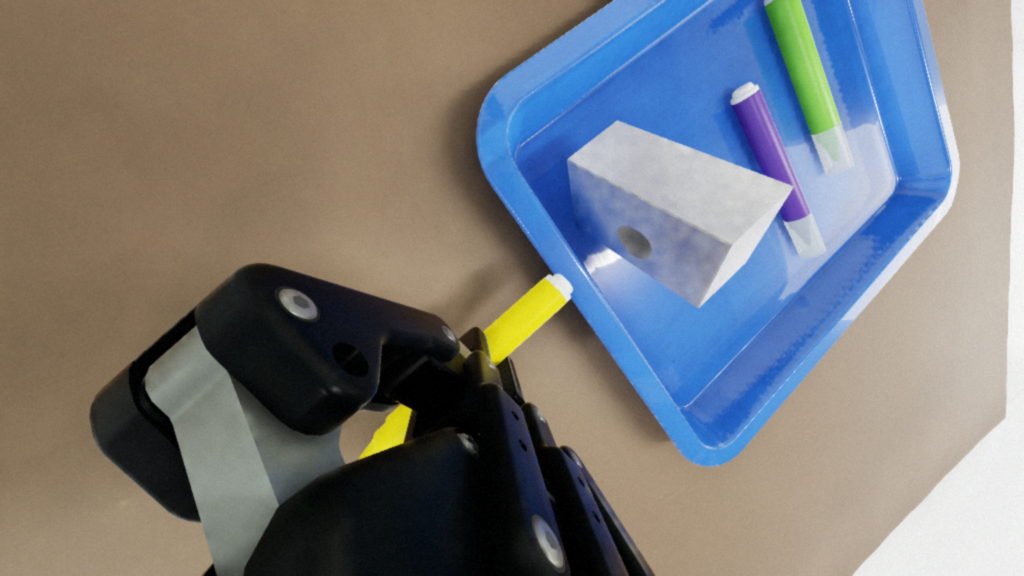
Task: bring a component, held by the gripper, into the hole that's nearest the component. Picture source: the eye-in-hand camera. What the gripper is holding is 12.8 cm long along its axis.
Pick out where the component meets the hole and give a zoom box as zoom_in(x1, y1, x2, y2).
zoom_in(420, 110, 680, 370)
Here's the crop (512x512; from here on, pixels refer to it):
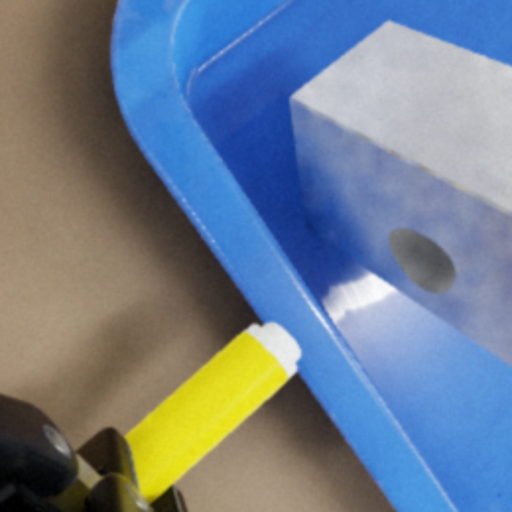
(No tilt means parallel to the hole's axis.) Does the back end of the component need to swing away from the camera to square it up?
No
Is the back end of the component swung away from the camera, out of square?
Yes
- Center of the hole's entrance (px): (421, 261)
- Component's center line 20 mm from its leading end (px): (223, 394)
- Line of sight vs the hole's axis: 59.8 degrees
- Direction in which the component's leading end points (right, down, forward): [0.75, -0.66, 0.05]
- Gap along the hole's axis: 37.7 mm
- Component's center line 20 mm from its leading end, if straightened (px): (223, 392)
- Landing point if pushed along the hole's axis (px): (402, 239)
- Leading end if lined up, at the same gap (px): (307, 360)
